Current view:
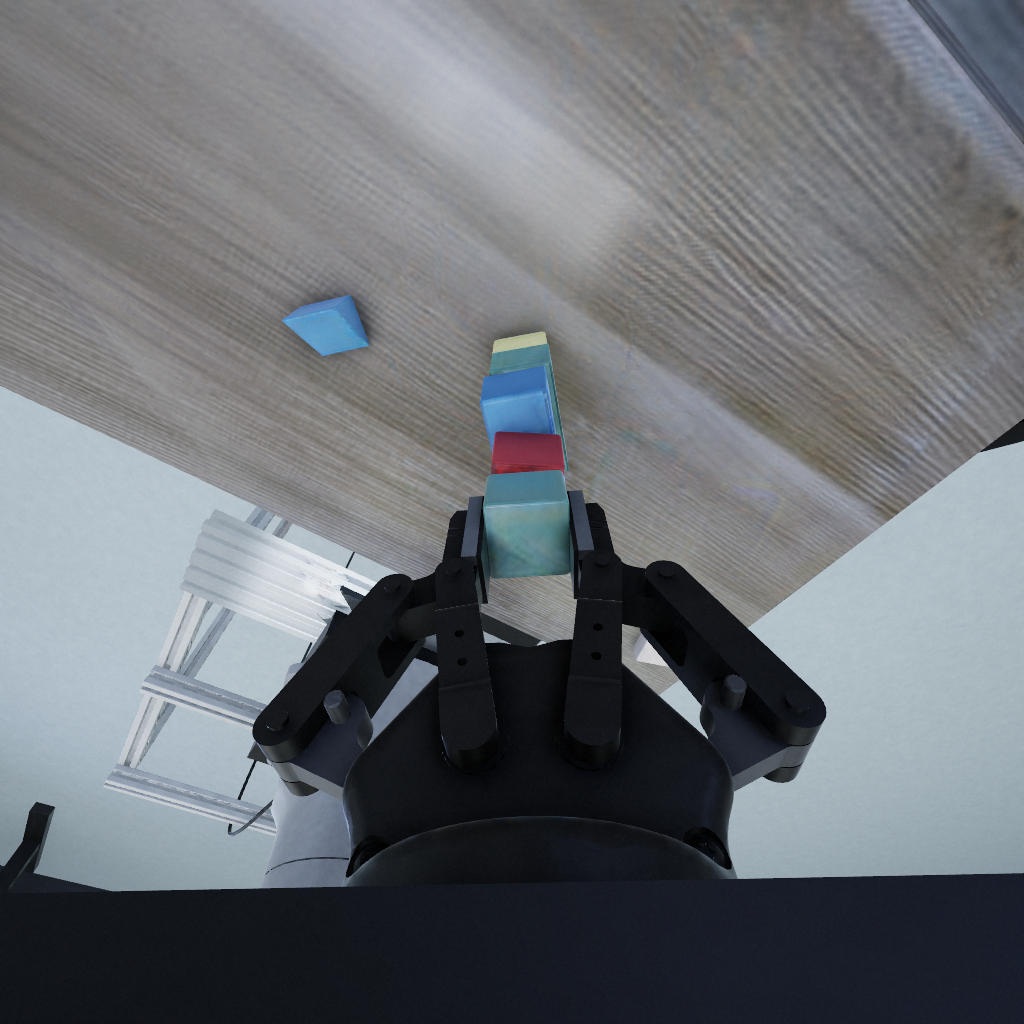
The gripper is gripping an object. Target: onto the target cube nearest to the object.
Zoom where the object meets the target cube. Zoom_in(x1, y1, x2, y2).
zoom_in(460, 450, 630, 620)
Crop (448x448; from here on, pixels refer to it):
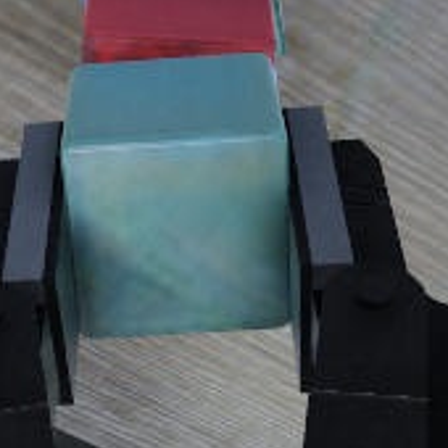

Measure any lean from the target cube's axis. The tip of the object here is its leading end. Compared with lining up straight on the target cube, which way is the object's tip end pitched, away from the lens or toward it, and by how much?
Away from the lens, 8°

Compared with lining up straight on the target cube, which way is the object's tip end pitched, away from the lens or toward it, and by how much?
Away from the lens, 8°

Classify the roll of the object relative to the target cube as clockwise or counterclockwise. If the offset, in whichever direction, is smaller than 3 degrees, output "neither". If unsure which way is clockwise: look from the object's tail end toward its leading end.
Counterclockwise

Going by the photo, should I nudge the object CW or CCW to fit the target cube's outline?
Nudge it 7° CW.

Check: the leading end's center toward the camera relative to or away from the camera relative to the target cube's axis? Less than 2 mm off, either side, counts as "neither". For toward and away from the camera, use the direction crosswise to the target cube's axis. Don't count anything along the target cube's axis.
neither

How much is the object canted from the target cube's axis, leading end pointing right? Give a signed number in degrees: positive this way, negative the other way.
0
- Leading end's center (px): (175, 149)
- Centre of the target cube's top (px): (173, 120)
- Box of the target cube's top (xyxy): [78, 32, 275, 201]
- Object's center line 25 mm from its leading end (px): (176, 228)
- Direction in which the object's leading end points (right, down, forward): [0.02, -0.44, 0.90]
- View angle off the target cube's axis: 32 degrees
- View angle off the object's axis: 25 degrees

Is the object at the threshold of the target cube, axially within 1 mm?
No
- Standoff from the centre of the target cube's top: 8 mm
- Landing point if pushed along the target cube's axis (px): (175, 121)
